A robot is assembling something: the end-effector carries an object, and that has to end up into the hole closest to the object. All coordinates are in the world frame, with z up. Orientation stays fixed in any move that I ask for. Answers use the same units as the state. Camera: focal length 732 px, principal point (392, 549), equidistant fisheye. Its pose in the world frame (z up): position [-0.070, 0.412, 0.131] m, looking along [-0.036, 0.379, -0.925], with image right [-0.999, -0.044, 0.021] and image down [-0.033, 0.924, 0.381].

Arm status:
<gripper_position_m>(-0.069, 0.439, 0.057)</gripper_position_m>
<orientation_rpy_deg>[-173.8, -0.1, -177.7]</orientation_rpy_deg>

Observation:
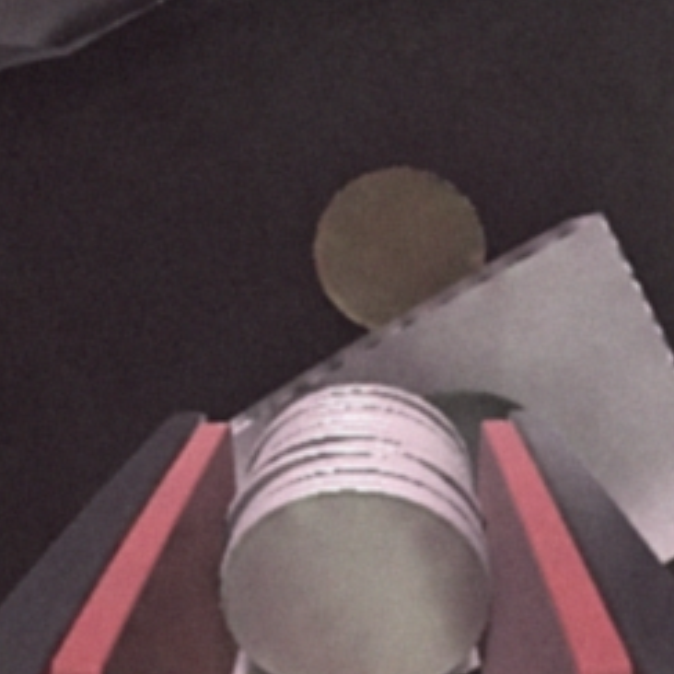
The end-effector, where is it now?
(-0.069, 0.439, 0.057)

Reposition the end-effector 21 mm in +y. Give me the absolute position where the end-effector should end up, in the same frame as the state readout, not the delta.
(-0.069, 0.460, 0.057)

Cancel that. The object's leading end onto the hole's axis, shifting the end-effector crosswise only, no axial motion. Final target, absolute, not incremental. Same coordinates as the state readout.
(-0.082, 0.442, 0.057)
